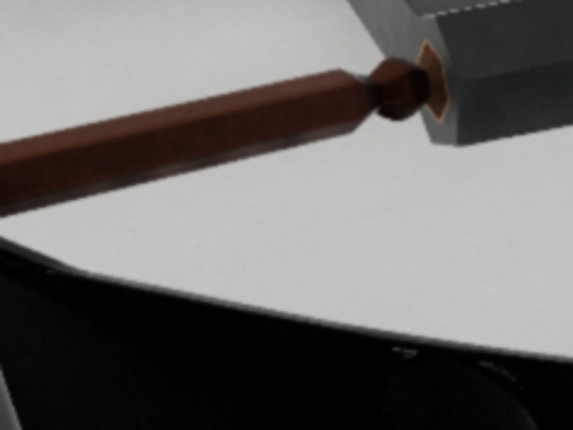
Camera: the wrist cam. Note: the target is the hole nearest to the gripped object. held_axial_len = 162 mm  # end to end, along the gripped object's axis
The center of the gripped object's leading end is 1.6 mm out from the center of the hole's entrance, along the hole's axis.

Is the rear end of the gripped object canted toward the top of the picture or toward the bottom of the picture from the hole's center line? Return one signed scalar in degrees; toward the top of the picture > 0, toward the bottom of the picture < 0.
-1
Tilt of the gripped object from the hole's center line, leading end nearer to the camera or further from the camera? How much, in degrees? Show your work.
If it were straight, the gripped object would be seen about 72° from end-on
It's seen about 50° from end-on
Its rear end leans 72 - 50 = 22° nearer to the camera, so its leading end points further from the camera
So: 22 deg further
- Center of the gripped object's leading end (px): (420,83)
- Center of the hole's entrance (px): (432,81)
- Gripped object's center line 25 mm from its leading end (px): (269,117)
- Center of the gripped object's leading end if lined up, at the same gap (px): (420,83)
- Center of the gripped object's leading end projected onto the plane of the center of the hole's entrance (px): (432,81)
